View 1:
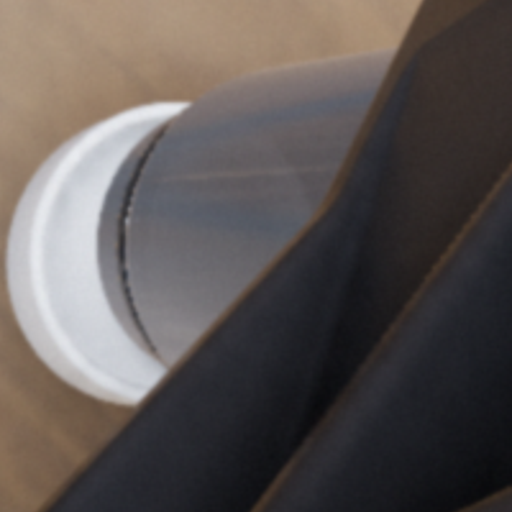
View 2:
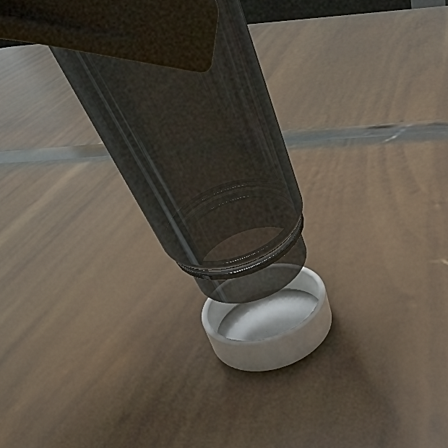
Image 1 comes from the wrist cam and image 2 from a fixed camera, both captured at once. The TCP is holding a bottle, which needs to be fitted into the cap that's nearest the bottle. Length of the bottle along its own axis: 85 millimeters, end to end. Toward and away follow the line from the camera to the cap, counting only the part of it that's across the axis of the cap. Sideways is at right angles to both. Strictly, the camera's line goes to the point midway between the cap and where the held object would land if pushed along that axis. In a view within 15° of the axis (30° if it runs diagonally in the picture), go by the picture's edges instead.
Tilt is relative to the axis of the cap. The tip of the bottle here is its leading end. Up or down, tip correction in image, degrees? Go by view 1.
Down 6°
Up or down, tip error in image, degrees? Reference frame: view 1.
Up 6°
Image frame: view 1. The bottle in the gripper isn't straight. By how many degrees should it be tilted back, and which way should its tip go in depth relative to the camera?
2°, tip away from the camera
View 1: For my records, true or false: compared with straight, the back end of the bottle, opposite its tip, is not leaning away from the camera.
False
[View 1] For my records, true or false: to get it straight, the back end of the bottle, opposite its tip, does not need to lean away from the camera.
True
